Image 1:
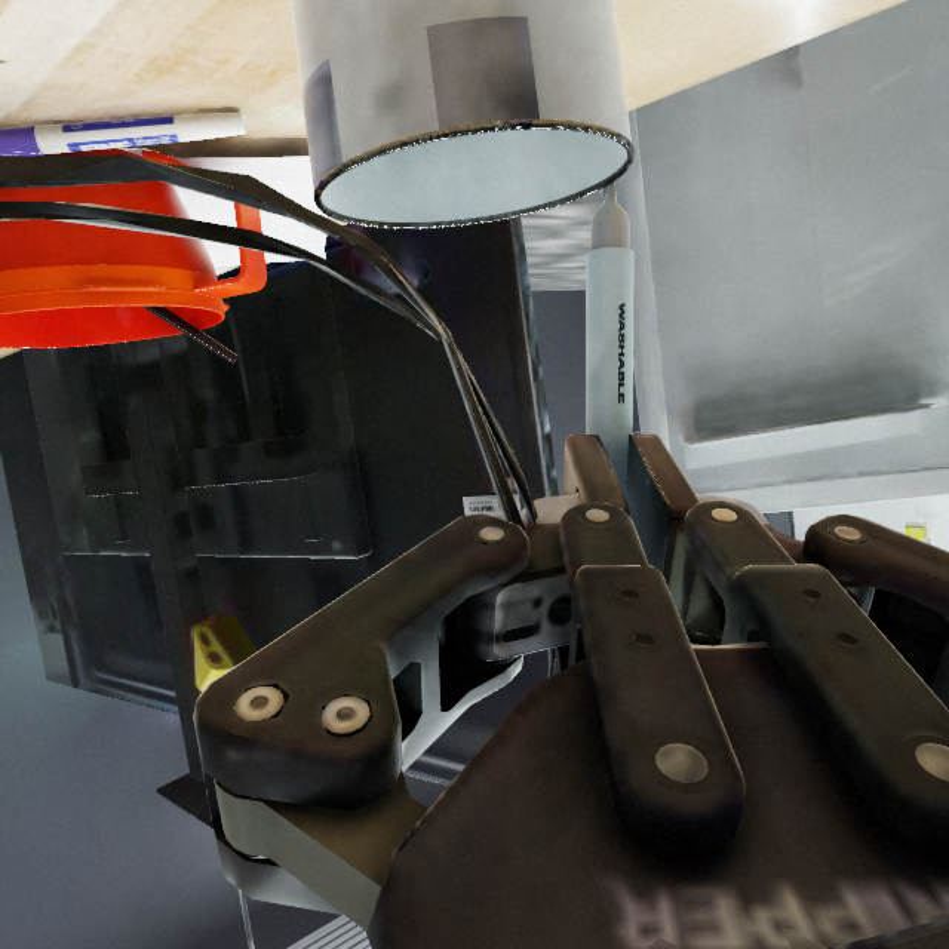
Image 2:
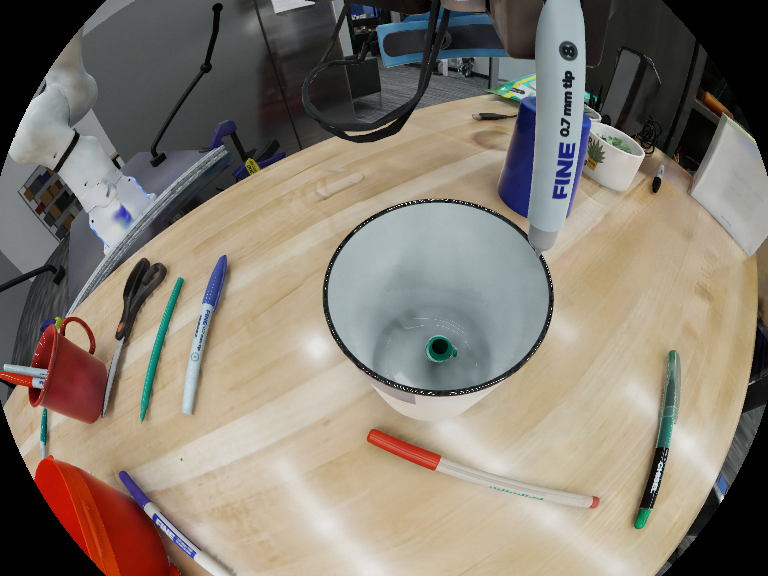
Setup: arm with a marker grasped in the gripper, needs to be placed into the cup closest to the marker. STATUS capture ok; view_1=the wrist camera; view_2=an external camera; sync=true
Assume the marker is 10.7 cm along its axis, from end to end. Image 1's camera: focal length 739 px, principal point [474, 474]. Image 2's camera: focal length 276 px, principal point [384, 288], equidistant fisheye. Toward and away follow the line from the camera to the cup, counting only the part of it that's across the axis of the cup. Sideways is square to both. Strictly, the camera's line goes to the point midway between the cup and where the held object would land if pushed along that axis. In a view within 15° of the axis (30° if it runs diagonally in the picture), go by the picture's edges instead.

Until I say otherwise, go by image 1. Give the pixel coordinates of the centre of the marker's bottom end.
[610, 186]
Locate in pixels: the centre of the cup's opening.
[473, 187]
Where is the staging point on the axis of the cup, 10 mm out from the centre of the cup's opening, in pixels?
[479, 231]
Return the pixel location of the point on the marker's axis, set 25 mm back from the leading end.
[609, 299]
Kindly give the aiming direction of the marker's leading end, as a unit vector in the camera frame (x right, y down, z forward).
[0.00, -1.00, -0.04]
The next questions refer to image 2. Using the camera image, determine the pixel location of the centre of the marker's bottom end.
[537, 256]
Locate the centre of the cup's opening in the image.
[440, 274]
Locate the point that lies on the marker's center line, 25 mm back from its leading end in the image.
[551, 187]
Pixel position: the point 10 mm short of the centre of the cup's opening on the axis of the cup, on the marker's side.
[441, 252]
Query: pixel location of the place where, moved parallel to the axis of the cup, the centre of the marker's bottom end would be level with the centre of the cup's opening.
[532, 267]
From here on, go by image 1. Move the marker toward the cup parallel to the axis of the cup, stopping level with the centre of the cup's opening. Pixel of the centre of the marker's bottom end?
[607, 162]
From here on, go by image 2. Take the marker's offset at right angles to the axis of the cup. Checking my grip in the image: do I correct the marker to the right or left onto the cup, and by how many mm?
Left, 27 mm
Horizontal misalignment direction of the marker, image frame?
right
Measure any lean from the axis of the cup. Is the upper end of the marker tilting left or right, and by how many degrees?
Left, 8 degrees
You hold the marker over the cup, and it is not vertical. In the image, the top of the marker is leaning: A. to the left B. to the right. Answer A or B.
A
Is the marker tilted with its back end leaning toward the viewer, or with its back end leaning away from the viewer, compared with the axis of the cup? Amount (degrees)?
Away, 2°
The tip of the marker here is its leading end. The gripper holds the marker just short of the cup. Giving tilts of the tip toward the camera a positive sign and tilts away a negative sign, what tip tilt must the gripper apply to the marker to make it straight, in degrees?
-2°
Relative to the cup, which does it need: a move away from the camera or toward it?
toward
